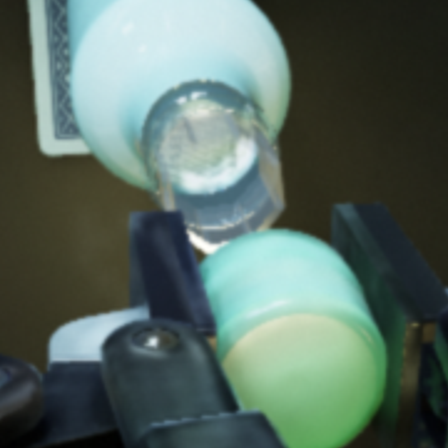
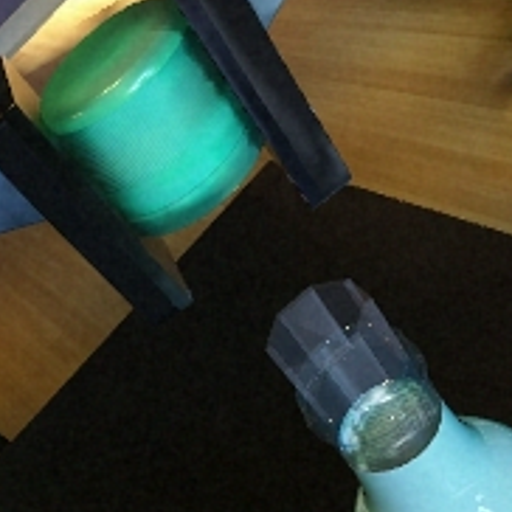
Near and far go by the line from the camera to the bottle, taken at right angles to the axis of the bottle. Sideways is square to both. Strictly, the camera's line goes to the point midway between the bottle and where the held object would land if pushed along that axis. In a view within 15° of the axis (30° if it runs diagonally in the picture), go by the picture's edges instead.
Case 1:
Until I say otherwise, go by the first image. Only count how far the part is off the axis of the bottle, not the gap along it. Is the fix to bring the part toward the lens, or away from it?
Toward the lens, 6 mm.
